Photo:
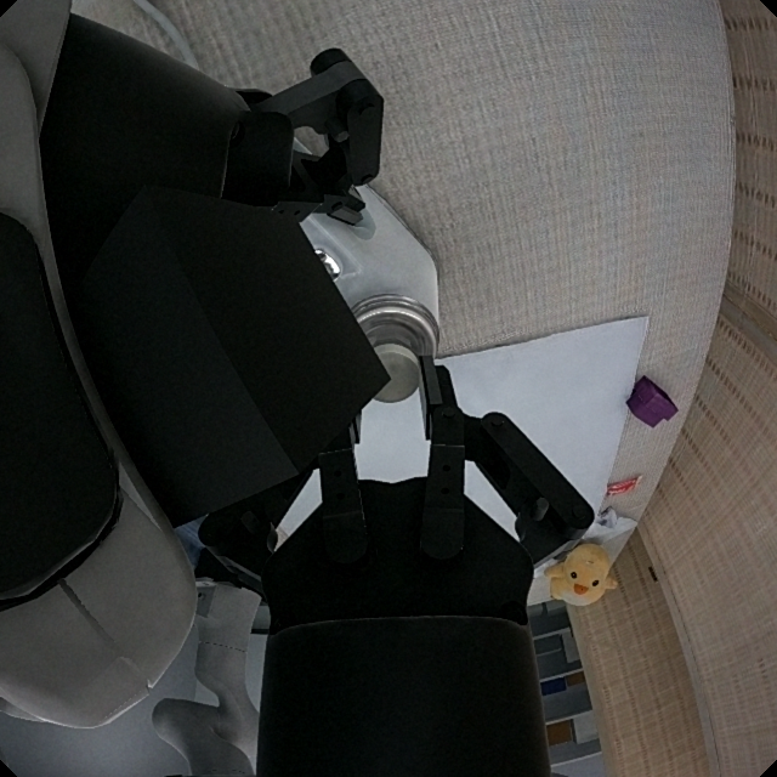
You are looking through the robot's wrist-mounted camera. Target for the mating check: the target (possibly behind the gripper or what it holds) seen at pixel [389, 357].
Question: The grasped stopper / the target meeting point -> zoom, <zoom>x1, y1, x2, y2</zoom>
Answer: <zoom>330, 280, 460, 410</zoom>
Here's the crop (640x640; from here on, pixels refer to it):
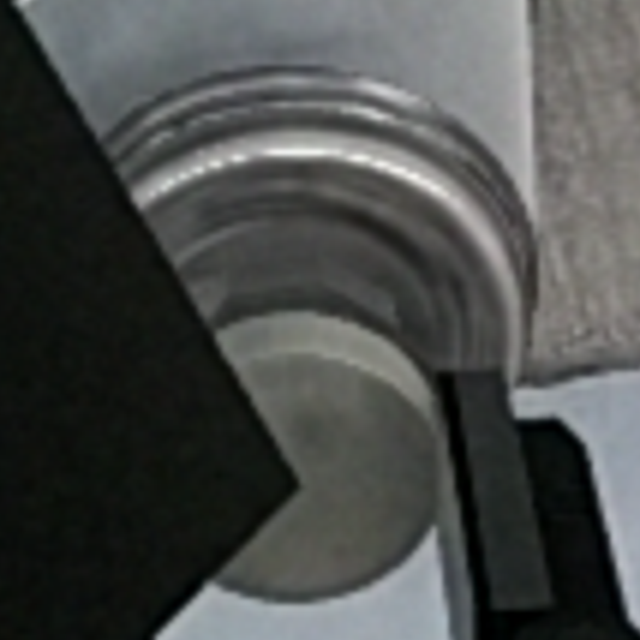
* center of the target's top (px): (293, 380)
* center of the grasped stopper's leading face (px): (293, 442)
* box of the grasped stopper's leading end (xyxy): [147, 312, 439, 561]
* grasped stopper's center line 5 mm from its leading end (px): (294, 468)
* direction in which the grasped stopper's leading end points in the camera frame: [-0.01, -0.57, 0.82]
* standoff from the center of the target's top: 5.5 mm
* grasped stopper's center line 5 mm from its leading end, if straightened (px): (295, 472)
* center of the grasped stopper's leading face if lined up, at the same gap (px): (295, 411)
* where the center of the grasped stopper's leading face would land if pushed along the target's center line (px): (291, 410)
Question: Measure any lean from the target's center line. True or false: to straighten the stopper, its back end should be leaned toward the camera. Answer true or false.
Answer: false
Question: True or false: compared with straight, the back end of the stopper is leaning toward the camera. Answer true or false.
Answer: true
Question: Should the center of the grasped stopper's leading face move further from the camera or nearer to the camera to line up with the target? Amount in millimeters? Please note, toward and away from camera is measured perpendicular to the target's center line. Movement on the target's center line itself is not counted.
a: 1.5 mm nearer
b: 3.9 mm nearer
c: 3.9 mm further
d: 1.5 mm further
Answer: b
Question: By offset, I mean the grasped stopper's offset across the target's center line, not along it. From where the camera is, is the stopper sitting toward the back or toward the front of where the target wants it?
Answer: back
